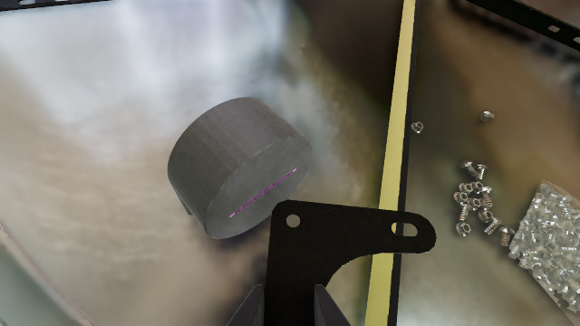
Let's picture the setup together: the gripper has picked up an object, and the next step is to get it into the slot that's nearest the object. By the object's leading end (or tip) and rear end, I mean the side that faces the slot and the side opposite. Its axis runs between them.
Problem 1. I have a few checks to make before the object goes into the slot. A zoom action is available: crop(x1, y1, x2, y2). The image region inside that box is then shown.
crop(200, 90, 430, 320)
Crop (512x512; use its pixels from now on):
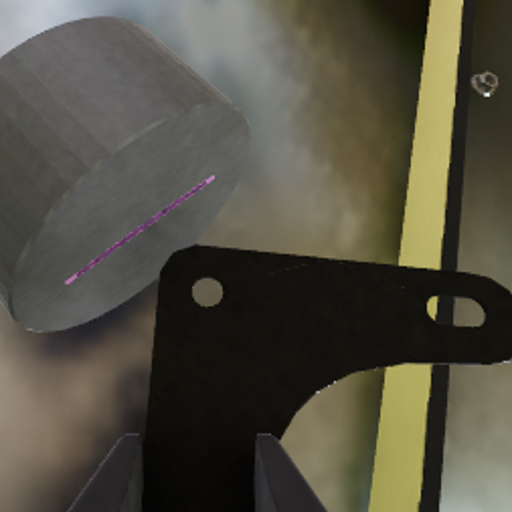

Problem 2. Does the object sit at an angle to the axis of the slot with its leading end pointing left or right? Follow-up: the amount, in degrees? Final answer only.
Right, 1°

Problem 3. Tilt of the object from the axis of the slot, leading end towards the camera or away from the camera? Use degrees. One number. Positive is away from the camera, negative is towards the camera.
0

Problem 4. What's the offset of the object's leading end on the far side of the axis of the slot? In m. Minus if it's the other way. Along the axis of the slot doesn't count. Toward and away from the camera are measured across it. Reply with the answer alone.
-0.0005

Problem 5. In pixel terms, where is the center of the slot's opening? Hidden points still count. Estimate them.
(145,225)

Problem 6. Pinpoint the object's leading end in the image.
(172,252)

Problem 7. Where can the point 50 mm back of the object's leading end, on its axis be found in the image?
(347,448)

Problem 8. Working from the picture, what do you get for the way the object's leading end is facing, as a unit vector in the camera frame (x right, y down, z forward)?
[-0.65, -0.64, 0.40]

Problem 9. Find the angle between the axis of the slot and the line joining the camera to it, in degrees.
67°

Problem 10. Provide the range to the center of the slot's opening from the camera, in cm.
13.2 cm

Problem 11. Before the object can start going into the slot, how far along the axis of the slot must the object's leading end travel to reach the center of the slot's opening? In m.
0.0093 m

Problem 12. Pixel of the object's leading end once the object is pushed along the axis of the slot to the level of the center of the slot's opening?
(145,223)

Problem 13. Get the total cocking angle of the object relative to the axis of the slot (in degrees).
1°
